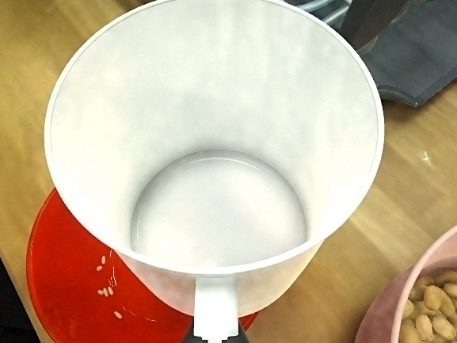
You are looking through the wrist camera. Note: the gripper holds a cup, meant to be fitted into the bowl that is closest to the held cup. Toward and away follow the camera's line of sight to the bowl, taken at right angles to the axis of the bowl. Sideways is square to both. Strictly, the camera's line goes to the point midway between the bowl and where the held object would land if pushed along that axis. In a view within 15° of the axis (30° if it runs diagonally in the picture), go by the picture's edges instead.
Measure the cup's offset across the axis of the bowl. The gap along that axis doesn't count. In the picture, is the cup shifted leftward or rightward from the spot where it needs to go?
It's shifted rightward.
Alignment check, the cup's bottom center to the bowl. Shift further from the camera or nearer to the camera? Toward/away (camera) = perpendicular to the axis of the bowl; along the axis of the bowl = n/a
further
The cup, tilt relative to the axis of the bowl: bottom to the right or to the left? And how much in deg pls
1 deg left
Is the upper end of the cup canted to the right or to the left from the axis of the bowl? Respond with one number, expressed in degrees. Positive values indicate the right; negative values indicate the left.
1
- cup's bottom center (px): [217, 227]
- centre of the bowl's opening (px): [150, 242]
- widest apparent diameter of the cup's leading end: 171 px
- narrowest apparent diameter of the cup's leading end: 164 px
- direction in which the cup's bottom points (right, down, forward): [0.05, 0.49, 0.87]
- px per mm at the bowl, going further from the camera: 2.1
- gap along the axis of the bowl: 2.7 cm
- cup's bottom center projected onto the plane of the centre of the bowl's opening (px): [220, 248]
